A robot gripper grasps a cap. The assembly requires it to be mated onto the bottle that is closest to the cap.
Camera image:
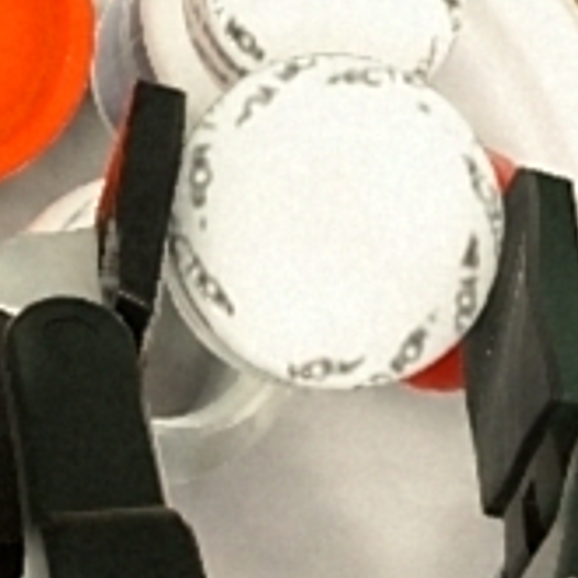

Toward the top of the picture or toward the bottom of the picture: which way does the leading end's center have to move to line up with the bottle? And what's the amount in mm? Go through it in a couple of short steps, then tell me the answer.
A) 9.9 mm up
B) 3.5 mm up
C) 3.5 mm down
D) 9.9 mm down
Leading end at (310, 237), bottle at (186, 321)
Gap along the axis ≈ 19.1 mm
Pushed straight on, it lands at (268, 250)
Its miss has a component of 73.3 px toward the top of the picture
Scale that way ≈ 7.42 px/mm
Offset = 73.3 / 7.42 = 9.9 mm
Answer: D
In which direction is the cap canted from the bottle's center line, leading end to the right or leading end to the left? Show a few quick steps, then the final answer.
Leading end at (310, 237)
10 mm back along its center line: (327, 227)
If it were straight, that would be at (336, 229)
The difference has a component of 8.6 px to the left
At about 8.04 px/mm, that's 8.6 / 8.04 = 1.1 mm
Its tail end leans asin(1.1 / 10) = 6° that way, so its leading end points to the right
Answer: right
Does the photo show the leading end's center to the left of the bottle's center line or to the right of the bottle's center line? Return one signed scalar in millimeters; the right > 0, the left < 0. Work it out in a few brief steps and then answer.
Leading end at (310, 237), bottle at (186, 321)
Gap along the axis ≈ 19.1 mm
Pushed straight on, it lands at (268, 250)
Its miss has a component of 82.0 px to the right
Scale that way ≈ 7.2 px/mm
Offset = 82.0 / 7.2 = 11.4 mm
Answer: 11.4
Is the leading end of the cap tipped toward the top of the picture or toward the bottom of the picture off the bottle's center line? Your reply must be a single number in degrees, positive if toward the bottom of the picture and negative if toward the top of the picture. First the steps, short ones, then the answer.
Leading end at (310, 237)
10 mm back along its center line: (327, 227)
If it were straight, that would be at (336, 229)
The difference has a component of 2.5 px toward the top of the picture
At about 8.42 px/mm, that's 2.5 / 8.42 = 0.3 mm
Its tail end leans asin(0.3 / 10) = 2° that way, so its leading end points toward the bottom of the picture
Answer: 2
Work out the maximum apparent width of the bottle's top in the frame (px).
231
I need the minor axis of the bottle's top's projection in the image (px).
223
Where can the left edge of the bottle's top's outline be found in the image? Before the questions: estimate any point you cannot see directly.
(69, 320)
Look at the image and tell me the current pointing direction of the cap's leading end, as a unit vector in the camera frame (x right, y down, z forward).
[-0.19, 0.13, 0.97]
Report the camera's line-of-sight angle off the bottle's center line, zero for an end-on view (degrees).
13
